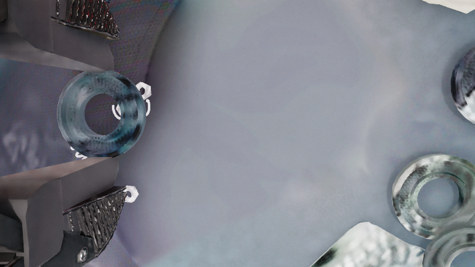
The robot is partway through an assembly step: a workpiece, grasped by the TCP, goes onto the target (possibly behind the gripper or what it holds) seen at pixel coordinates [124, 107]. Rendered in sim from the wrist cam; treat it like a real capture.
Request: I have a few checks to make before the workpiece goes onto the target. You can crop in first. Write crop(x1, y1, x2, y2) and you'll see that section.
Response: crop(40, 50, 180, 190)
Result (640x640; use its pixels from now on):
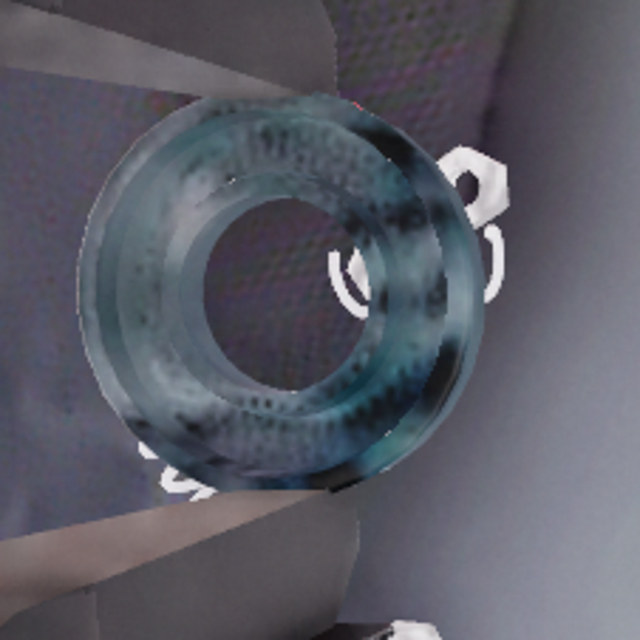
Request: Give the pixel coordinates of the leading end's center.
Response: (294, 294)
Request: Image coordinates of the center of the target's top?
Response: (384, 264)
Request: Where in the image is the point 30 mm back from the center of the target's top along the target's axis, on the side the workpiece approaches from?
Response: (255, 265)
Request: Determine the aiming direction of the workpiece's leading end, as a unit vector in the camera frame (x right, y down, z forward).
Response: [0.10, -0.05, 0.99]
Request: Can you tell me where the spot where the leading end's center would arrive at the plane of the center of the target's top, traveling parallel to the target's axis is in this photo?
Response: (318, 293)
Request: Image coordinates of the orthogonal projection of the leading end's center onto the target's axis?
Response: (362, 265)
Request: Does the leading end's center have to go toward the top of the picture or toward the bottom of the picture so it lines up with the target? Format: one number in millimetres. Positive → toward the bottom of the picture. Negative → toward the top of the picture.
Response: -3.3
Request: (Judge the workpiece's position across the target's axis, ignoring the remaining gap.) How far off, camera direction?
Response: 8.6 mm too far from the camera.
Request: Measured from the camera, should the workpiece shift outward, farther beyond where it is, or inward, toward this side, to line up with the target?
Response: Inward
